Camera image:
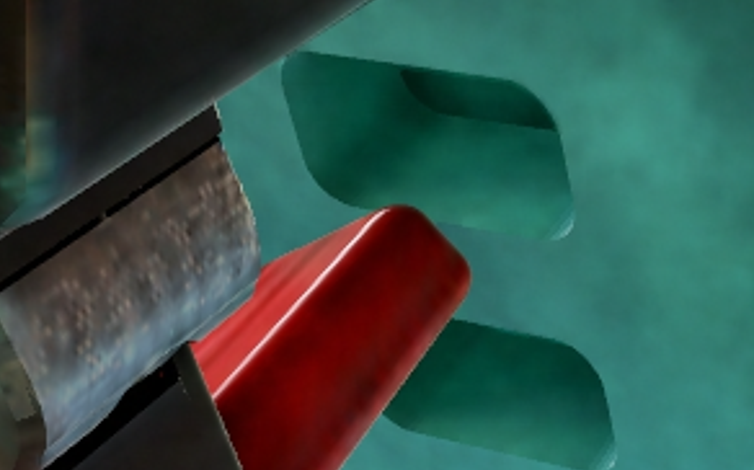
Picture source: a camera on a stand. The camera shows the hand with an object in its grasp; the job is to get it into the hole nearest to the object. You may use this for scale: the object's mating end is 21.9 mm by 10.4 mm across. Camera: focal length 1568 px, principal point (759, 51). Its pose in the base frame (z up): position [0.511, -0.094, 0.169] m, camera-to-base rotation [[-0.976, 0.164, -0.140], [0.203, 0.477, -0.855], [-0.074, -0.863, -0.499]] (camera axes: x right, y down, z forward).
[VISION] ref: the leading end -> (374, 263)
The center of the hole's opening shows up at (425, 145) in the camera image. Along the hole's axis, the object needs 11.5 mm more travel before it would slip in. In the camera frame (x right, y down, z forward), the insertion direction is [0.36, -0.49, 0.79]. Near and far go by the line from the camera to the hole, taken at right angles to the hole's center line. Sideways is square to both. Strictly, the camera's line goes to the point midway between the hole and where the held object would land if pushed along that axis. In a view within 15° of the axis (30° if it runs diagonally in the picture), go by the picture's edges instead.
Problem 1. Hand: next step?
Tilt the object's tail end 4° left, pivoting on its leading end. Roll it 32° clockwise, as seen from its tail end. Shift the object 3.8 mm left. Then guide it straight in.

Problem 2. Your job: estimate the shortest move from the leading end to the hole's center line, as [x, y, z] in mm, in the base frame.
[1.3, -0.8, 3.8]

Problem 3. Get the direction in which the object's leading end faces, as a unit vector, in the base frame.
[-0.52, -0.85, 0.06]

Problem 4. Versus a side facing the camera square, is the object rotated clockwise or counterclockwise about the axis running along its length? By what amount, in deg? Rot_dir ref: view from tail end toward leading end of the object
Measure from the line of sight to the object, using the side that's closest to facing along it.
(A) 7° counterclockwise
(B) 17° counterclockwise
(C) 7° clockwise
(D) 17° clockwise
D
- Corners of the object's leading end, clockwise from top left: (265, 258), (417, 183), (492, 268), (337, 334)
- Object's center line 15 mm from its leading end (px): (270, 394)
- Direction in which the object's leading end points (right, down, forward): [0.33, -0.55, 0.77]
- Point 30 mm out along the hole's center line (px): (203, 371)
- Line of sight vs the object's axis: 54°
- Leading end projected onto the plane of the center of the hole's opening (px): (447, 184)
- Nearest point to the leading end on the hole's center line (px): (349, 222)
